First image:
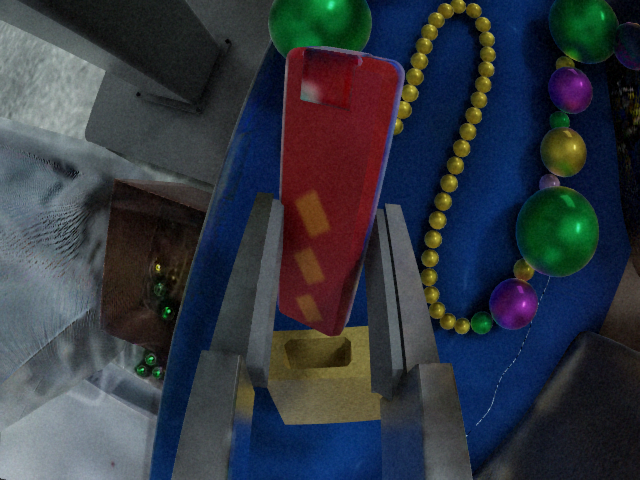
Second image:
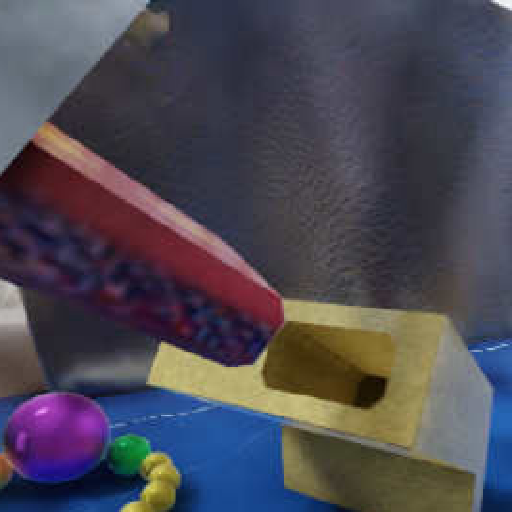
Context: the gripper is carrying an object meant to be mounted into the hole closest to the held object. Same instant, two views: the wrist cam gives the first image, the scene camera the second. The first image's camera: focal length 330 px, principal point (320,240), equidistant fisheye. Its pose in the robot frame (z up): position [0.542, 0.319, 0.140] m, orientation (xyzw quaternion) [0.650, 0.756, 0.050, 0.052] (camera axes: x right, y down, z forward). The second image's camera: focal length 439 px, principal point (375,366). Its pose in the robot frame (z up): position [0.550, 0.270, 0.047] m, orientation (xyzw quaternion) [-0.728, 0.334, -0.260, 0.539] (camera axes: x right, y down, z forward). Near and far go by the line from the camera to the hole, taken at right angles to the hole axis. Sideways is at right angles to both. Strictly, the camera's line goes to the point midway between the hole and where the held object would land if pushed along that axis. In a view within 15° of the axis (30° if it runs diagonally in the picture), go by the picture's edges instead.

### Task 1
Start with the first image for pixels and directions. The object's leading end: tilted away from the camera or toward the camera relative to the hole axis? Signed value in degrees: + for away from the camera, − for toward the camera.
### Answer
1
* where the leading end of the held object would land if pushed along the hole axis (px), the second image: (325,358)
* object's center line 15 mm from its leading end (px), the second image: (130,245)
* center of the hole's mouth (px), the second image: (324,361)
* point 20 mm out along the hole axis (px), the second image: (254,319)
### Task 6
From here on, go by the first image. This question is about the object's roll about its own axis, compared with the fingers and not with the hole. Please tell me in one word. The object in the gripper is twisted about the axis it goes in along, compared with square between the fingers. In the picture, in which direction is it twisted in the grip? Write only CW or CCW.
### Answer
CW
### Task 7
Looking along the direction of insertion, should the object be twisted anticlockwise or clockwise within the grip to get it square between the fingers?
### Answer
anticlockwise
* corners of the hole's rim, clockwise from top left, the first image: (284,339), (350,336), (353,365), (282,369)
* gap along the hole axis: 24 mm
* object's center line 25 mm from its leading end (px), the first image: (319,262)
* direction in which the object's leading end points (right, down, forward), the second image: [0.52, 0.31, 0.79]
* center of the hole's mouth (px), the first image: (317,352)
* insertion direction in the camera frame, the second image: [0.39, 0.28, 0.88]
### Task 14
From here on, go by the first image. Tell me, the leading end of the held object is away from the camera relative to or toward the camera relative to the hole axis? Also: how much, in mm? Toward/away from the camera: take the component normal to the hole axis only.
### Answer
1 mm toward
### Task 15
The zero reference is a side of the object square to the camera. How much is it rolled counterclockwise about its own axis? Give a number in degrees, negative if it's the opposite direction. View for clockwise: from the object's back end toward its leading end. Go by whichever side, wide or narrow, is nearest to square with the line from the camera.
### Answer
-22
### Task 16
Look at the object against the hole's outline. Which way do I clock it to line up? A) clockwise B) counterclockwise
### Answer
B
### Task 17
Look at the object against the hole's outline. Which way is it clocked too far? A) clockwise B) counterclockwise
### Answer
A
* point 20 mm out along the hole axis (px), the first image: (313,322)
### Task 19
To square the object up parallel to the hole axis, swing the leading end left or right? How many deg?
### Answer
9° right
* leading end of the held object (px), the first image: (312,317)
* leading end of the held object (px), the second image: (239,305)
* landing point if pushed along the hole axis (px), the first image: (317,354)
